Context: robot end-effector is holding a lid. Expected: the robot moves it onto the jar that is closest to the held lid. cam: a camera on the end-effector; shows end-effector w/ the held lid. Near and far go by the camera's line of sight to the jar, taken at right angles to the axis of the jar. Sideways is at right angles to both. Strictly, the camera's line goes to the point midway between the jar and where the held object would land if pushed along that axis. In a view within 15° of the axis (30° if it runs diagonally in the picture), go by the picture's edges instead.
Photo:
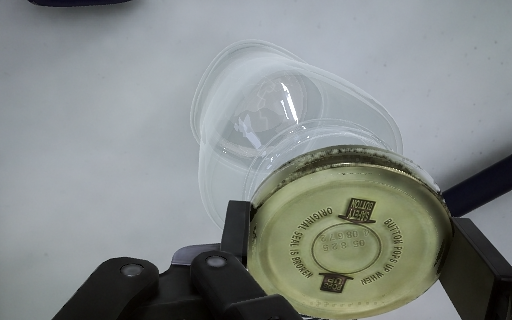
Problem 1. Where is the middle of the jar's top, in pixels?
(332, 211)

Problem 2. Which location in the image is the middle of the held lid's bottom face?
(343, 228)

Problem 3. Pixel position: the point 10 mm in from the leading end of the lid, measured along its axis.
(346, 249)

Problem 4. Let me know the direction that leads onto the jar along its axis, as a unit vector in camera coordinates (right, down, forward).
[-0.16, -0.32, 0.93]

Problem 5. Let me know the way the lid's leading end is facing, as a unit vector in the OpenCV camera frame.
[0.04, -0.55, 0.84]

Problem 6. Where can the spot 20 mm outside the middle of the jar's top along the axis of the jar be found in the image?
(351, 237)

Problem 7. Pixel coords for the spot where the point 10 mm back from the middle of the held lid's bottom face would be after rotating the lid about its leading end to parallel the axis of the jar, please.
(353, 243)

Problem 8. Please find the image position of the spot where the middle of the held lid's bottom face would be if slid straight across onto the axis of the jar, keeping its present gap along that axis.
(344, 228)

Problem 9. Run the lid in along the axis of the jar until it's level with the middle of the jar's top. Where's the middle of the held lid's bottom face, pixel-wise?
(331, 211)

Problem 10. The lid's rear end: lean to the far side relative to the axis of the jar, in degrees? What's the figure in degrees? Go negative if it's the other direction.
5

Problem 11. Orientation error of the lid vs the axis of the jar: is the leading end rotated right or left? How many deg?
Right, 17 deg

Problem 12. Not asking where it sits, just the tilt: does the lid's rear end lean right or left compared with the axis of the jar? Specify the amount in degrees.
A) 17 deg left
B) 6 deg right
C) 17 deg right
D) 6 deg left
A

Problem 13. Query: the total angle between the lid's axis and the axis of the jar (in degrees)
18 deg
